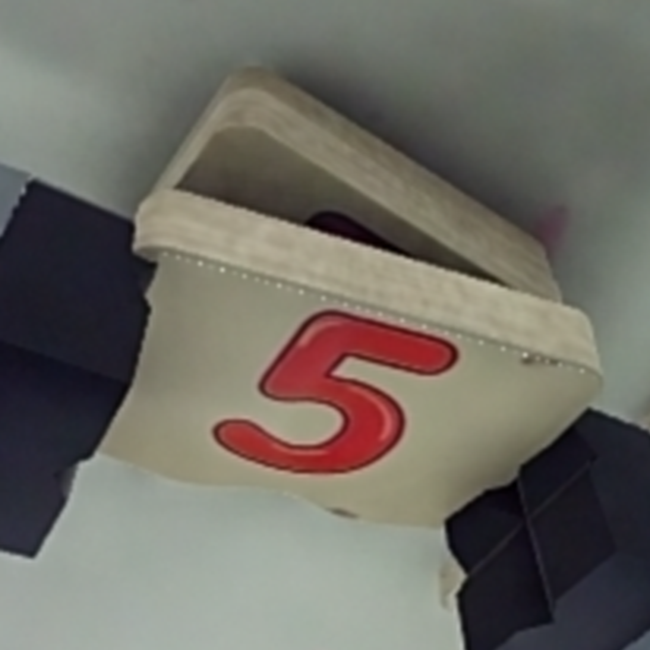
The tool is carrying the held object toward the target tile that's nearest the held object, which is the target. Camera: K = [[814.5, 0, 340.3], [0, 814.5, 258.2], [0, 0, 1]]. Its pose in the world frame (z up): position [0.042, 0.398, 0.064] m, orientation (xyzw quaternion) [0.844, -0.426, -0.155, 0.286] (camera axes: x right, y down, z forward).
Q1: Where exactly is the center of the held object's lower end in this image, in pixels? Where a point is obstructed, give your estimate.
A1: [325, 362]
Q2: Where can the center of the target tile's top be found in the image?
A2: [321, 338]
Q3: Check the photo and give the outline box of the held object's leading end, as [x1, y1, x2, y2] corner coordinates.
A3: [89, 178, 605, 487]
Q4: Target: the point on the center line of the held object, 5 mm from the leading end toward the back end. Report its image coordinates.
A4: [322, 413]
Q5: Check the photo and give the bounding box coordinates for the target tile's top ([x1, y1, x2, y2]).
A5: [89, 127, 561, 475]
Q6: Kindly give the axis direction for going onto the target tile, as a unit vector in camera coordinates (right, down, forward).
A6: [0.02, -0.62, 0.79]
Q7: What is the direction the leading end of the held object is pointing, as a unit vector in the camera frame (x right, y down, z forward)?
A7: [0.05, -0.70, 0.71]
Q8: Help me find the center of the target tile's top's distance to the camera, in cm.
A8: 7.1 cm
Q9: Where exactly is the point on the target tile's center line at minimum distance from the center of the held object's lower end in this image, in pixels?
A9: [319, 362]
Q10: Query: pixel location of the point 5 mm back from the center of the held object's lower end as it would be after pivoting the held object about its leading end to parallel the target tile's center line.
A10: [323, 408]
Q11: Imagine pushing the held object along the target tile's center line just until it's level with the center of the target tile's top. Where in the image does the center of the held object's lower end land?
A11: [326, 338]
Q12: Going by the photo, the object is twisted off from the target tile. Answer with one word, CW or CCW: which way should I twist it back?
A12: CW
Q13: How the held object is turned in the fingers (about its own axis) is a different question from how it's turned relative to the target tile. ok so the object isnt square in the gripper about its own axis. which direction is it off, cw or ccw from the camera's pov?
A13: ccw
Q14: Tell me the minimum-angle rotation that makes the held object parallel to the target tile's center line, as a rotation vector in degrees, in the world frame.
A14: [-3, 6, 0]
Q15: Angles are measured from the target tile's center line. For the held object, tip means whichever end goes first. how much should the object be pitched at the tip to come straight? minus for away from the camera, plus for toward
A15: -7°
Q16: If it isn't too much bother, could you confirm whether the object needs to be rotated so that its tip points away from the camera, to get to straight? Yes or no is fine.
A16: Yes
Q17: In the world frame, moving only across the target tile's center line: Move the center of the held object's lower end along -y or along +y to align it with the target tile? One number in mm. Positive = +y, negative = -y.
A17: 0.4
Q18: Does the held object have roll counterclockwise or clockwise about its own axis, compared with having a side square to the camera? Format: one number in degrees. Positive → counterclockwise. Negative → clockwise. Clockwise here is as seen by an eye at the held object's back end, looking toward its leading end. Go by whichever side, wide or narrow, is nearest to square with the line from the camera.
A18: -17
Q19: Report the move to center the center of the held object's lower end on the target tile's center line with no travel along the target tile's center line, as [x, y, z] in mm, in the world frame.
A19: [-0.3, 0.4, 0.0]
